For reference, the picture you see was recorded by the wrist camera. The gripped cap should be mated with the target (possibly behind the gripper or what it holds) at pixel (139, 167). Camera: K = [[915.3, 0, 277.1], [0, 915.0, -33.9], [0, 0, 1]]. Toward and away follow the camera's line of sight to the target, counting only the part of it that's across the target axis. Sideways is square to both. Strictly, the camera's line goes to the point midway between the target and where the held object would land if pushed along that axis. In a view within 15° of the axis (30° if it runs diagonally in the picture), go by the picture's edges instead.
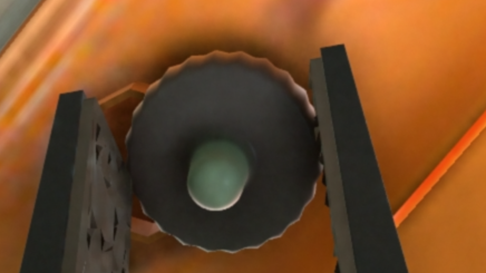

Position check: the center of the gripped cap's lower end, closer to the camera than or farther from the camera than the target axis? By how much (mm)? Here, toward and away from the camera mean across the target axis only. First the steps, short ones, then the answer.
Leading end at [227, 143], target at [139, 167]
Gap along the axis ≈ 3.1 mm
Pushed straight on, it lands at [228, 139]
Its miss has a component of 64.0 px closer to the camera
Scale that way ≈ 5.09 px/mm
Offset = 64.0 / 5.09 = 12.6 mm
Answer: Closer, 12.6 mm
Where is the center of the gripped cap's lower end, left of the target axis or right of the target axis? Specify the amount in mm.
Right, 13.0 mm
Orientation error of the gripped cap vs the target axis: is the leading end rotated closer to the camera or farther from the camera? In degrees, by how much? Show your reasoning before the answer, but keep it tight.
If it were straight, the gripped cap would be seen about 18° from end-on
It's seen about 17° from end-on
Its tail end leans 18 - 17 = 1° closer to the camera, so its leading end points farther from the camera
Answer: Farther, 1°
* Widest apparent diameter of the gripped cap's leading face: 193 px
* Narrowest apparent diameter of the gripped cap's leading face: 187 px
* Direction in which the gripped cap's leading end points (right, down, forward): [0.03, -0.10, 0.99]
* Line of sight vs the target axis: 21°
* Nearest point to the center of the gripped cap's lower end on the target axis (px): [136, 172]
